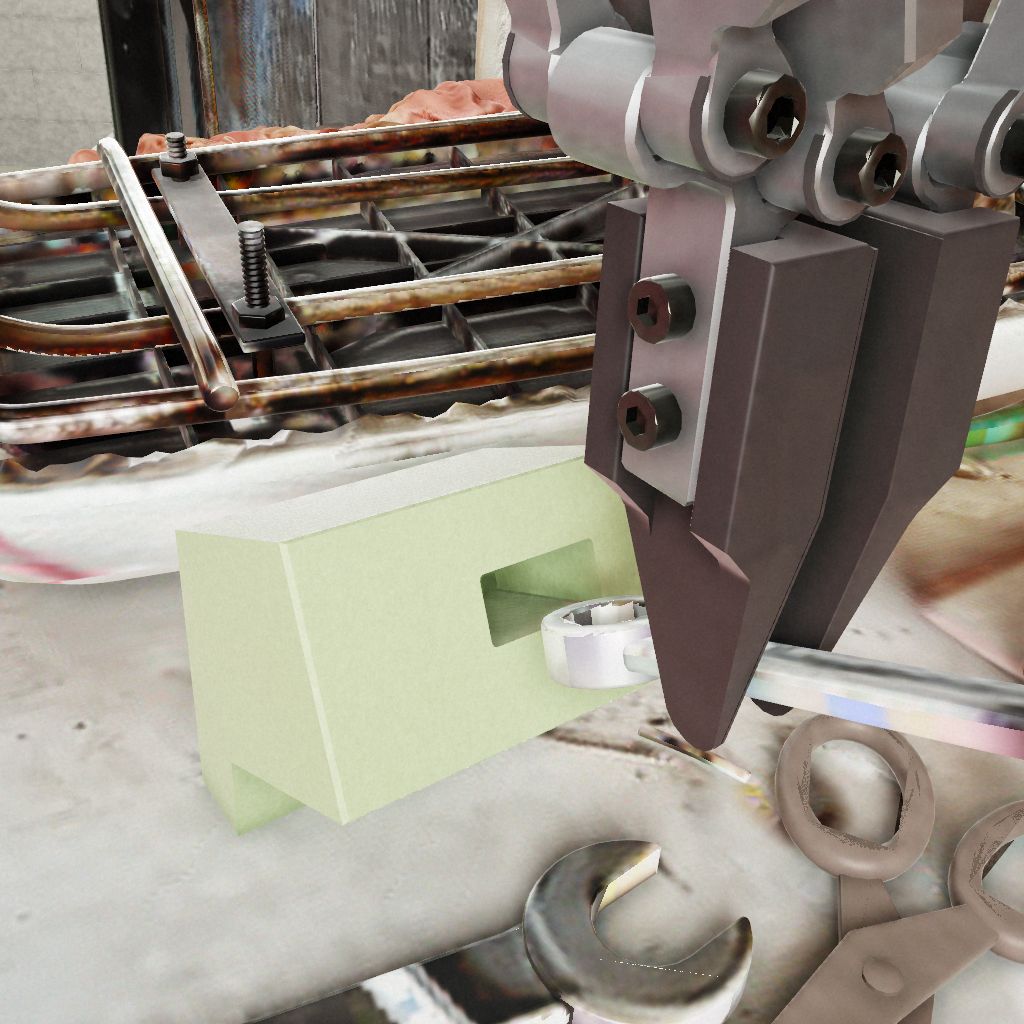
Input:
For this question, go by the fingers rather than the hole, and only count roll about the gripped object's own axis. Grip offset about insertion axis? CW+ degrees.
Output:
+3°
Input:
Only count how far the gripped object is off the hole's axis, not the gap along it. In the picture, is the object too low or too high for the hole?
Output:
It's too low in the picture.
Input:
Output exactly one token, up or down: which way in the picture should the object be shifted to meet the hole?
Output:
up
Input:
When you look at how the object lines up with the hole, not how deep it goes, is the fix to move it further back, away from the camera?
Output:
Yes
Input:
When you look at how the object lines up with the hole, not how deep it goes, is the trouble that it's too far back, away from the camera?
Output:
No
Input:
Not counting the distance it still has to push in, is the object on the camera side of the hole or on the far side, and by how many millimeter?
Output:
On the camera side, 5.2 mm.
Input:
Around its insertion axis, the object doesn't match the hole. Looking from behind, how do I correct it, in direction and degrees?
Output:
Counter-clockwise by 3°
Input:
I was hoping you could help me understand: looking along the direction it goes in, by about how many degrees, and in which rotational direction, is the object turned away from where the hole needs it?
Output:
3° clockwise
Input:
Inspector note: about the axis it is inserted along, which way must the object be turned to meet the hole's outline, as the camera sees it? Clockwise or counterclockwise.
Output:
counterclockwise
